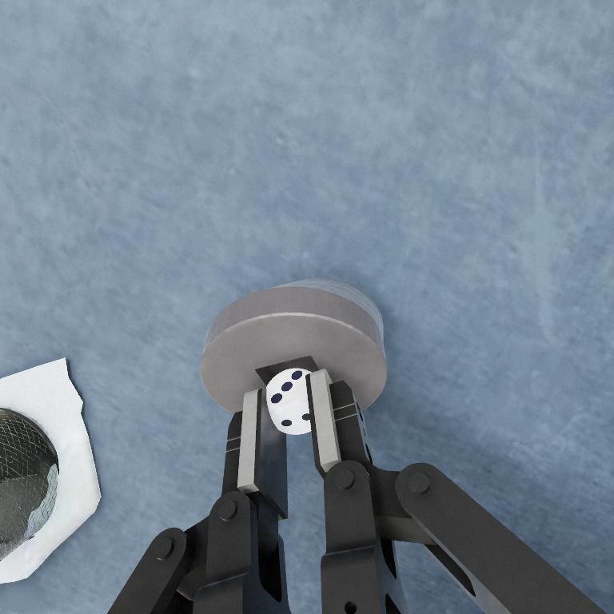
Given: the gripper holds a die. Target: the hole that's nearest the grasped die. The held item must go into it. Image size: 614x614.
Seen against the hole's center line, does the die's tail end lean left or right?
right
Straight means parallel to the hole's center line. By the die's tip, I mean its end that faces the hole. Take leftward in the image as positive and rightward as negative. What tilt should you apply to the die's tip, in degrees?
-3°
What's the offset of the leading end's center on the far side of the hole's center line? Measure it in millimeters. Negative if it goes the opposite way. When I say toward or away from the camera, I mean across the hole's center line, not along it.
-4.5
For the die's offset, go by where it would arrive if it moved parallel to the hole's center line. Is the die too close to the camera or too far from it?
Too close
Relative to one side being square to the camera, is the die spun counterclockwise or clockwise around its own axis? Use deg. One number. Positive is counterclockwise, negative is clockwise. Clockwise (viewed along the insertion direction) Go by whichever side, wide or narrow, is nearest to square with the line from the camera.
21
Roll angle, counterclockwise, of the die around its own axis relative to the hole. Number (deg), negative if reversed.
0
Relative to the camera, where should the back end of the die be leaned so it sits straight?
Away from the camera
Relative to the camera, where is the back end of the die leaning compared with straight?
Toward the camera
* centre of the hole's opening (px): [293, 380]
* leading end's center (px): [295, 383]
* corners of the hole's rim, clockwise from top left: [254, 369], [310, 355], [331, 390], [278, 402]
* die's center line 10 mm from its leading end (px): [296, 405]
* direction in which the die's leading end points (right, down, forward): [-0.05, -0.61, 0.79]
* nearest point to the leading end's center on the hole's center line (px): [293, 390]
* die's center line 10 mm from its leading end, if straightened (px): [294, 406]
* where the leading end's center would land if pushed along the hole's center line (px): [295, 372]
